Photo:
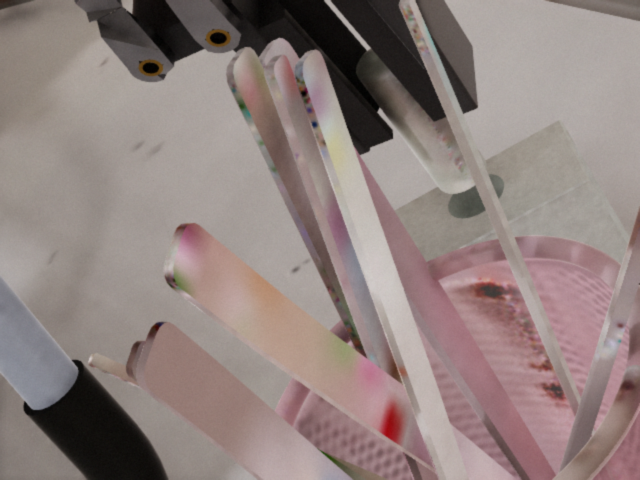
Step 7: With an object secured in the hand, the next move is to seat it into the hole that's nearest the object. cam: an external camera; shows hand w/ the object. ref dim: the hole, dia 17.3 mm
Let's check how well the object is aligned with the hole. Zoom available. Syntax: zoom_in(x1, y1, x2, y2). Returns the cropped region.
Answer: zoom_in(330, 20, 570, 260)
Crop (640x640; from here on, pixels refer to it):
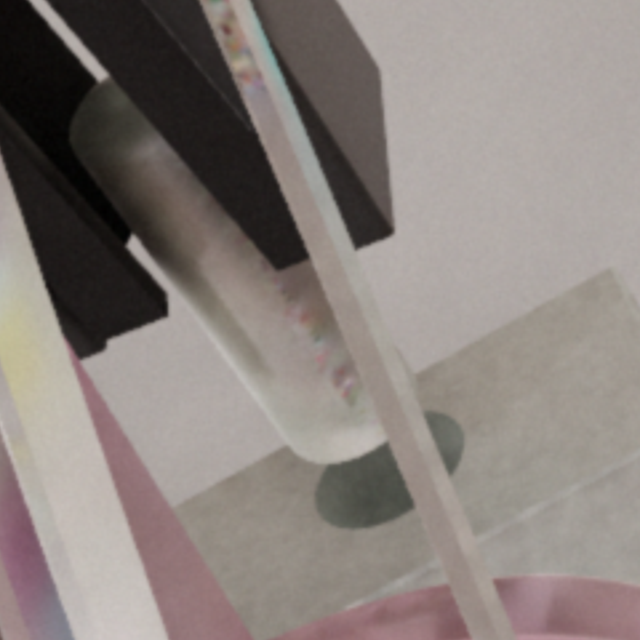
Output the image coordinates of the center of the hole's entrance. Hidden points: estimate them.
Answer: (389, 469)
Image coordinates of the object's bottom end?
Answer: (358, 419)
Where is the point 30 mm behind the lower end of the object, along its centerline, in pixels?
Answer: (223, 220)
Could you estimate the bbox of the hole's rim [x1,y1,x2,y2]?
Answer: [315, 411, 464, 529]
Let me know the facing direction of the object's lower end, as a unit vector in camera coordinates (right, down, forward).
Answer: [0.50, 0.64, 0.59]
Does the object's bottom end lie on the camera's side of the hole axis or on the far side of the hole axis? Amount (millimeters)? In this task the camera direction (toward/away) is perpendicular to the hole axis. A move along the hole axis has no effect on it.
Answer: Camera's side, 0.3 mm
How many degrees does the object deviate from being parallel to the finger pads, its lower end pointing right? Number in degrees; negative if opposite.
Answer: -1
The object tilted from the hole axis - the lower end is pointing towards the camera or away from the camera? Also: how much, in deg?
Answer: Away, 4°
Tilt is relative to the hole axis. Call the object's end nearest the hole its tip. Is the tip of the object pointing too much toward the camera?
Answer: No
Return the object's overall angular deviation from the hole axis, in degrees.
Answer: 5°
